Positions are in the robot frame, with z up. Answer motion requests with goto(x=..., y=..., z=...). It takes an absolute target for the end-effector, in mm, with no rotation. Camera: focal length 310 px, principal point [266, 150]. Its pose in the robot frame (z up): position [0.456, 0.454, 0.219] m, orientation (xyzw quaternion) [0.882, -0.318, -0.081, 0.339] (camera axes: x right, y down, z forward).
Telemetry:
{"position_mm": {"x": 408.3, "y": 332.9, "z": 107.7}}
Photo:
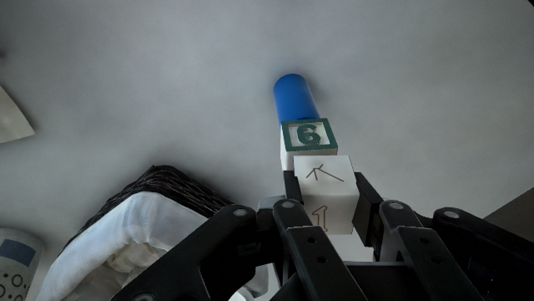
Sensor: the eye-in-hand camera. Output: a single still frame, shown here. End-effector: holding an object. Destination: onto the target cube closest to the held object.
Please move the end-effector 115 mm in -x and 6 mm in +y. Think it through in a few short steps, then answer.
Now at {"x": 408.3, "y": 332.9, "z": 107.7}
Move by {"x": -115.0, "y": 6.0, "z": 0.0}
x: 408.3 - 115.0 = 293.3
y: 332.9 + 6.0 = 338.9
z: 107.7 + 0.0 = 107.7
Answer: goto(x=293.3, y=338.9, z=107.7)
